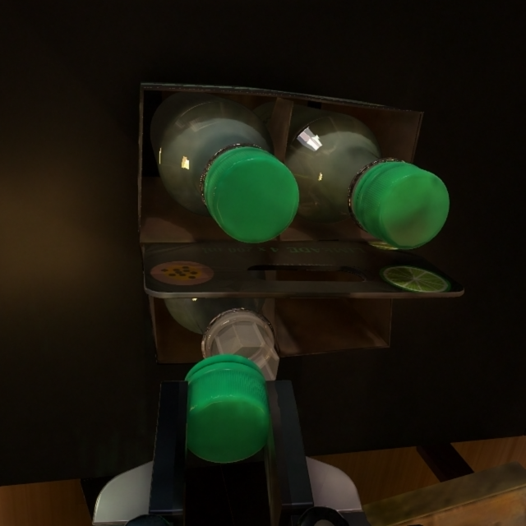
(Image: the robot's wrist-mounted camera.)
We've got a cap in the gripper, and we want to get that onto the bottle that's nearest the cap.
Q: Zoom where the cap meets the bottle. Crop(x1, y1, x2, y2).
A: crop(140, 270, 340, 470)
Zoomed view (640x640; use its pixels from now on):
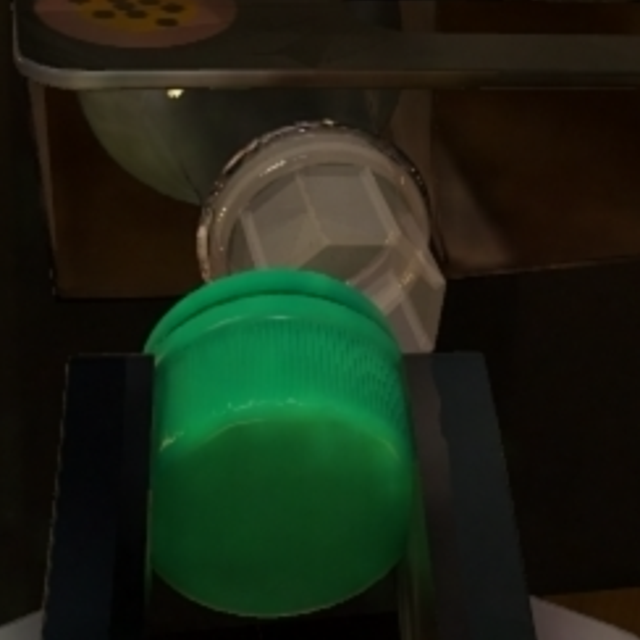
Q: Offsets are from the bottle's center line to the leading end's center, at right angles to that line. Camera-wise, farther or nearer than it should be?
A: Nearer
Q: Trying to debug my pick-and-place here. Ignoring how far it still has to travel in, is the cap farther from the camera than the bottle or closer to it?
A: Closer
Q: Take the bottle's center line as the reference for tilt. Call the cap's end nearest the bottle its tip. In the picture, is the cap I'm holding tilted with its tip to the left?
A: No
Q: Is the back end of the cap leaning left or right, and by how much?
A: Left, 8.5°
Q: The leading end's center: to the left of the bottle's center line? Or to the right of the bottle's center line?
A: Left
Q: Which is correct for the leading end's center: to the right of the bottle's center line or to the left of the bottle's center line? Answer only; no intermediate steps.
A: Left
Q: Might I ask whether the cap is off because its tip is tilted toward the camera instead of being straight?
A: Yes
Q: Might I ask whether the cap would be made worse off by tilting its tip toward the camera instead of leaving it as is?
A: Yes
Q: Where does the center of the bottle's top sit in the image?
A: [349, 317]
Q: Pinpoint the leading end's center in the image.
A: [271, 373]
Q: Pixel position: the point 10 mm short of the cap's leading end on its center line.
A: [276, 449]
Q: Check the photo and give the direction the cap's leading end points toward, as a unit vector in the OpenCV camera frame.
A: [-0.12, -0.45, 0.88]
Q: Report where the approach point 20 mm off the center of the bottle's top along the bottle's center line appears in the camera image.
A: [397, 441]
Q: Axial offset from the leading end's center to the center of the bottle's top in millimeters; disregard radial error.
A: 9.1 mm
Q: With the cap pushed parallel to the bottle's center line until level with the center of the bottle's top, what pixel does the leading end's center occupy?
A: [255, 319]
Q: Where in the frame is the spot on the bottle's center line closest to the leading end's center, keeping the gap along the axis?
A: [369, 369]
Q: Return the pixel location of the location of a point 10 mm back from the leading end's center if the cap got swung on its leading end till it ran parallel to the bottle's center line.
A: [290, 439]
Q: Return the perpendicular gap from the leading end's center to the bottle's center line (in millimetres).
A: 9.8
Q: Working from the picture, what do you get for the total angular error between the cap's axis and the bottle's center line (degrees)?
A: 9.2
